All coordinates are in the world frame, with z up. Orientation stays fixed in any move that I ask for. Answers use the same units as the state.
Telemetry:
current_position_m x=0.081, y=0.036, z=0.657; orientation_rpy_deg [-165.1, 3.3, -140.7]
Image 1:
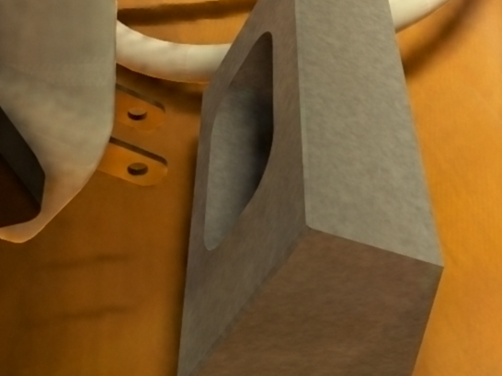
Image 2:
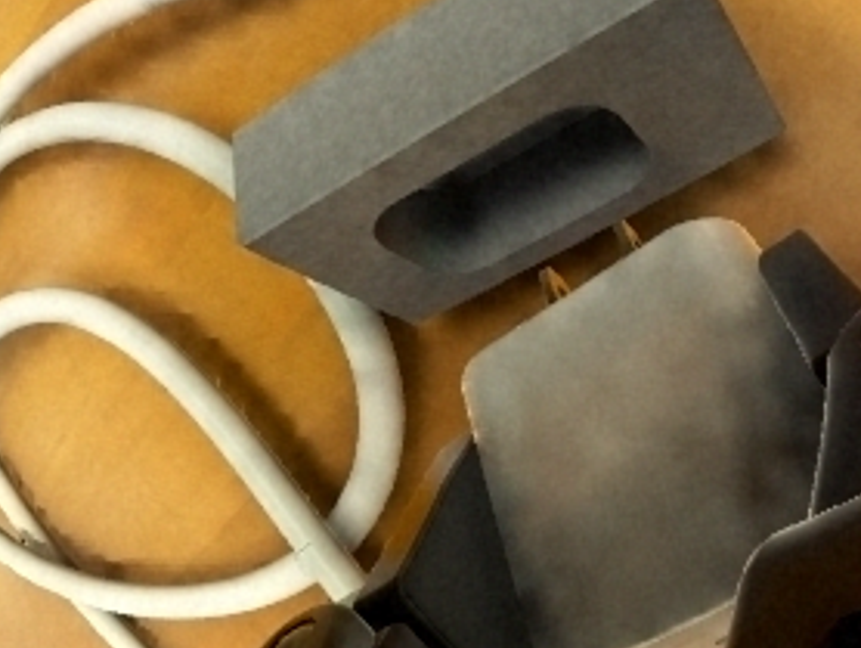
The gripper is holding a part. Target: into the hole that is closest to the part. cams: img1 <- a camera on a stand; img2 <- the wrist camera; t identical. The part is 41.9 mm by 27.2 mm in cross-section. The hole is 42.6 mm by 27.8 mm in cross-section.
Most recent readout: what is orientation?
[-165.1, 3.3, -140.7]
